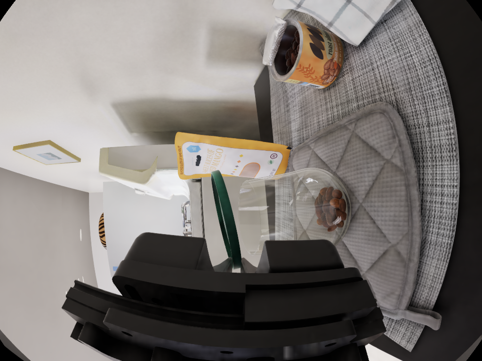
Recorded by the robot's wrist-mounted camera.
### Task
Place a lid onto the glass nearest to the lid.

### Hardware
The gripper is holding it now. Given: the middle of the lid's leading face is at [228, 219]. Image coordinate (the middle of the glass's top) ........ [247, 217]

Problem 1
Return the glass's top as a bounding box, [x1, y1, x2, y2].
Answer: [237, 179, 260, 255]

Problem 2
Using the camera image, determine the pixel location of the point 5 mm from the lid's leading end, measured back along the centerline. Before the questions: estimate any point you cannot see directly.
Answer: [222, 220]

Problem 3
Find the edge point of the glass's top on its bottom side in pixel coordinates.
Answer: [250, 255]

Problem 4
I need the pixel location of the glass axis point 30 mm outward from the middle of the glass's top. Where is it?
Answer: [214, 220]

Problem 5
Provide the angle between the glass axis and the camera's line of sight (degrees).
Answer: 74°

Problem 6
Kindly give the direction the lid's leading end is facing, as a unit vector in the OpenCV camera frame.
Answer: [0.96, -0.19, 0.19]

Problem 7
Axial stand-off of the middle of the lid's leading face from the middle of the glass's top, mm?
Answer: 18.1 mm

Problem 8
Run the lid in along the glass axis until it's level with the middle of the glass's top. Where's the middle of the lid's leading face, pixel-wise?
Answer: [247, 217]

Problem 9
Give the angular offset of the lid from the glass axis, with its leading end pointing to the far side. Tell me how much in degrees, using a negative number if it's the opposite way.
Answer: -6

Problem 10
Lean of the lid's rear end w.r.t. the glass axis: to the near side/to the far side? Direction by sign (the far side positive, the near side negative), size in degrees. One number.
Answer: 6

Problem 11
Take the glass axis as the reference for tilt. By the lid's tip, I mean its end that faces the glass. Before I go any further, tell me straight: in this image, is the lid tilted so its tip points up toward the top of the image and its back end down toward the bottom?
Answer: Yes

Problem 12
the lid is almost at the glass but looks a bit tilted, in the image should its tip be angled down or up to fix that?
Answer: its tip should be angled down.

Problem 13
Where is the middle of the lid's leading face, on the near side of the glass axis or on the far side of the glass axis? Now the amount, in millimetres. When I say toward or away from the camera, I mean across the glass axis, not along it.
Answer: Can't tell exactly from this view: somewhere between 13.0 mm to the near side and 1.0 mm to the far side. I'd look again from closer, or from another side.
